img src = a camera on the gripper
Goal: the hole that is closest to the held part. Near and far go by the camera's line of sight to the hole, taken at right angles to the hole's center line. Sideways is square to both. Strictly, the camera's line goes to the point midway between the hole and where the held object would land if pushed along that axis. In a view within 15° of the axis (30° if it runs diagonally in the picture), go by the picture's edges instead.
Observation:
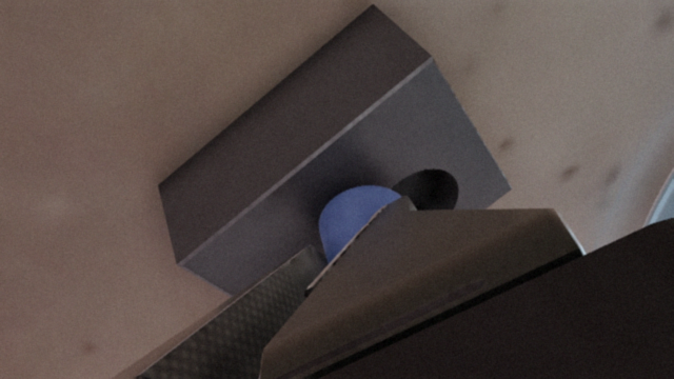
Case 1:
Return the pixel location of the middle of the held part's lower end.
x=365, y=221
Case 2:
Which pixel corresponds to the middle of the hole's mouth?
x=418, y=206
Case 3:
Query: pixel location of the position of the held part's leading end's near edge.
x=343, y=190
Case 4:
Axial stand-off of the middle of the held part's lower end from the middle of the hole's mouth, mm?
4.7 mm
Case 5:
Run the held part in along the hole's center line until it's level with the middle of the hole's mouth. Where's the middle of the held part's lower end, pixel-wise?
x=356, y=208
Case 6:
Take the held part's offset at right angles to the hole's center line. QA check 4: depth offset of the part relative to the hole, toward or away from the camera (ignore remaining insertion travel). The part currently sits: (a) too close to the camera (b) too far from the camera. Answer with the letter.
a
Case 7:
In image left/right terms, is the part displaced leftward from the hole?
Yes
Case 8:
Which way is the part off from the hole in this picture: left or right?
left
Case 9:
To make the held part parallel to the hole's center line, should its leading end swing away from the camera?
no
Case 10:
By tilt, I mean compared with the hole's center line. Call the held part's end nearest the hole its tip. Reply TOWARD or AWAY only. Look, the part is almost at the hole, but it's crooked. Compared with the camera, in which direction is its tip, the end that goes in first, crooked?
AWAY
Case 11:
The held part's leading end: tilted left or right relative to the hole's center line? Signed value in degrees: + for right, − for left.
12.5
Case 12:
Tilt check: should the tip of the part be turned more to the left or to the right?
left
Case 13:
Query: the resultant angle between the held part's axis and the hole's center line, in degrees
15.6 degrees
